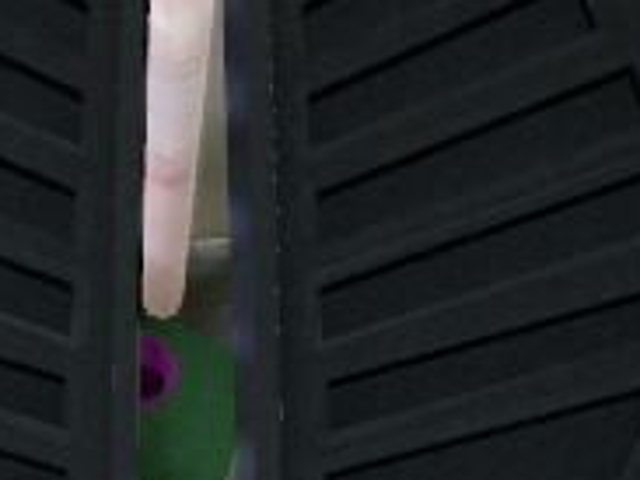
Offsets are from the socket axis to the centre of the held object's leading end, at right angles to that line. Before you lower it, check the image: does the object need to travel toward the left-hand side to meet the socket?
Yes
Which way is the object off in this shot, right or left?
It's off to the right.
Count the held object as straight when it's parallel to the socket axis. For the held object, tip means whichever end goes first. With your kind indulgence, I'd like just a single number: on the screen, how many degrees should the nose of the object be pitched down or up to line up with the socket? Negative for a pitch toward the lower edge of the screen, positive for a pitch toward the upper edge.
-2°
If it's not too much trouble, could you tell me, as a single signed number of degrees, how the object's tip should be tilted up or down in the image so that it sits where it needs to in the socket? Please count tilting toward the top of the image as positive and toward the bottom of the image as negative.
-2°
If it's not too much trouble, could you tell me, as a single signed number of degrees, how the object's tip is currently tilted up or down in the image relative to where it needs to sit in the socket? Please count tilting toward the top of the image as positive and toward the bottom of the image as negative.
+2°
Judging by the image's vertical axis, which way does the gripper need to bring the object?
Down
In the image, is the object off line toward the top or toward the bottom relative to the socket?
Toward the top
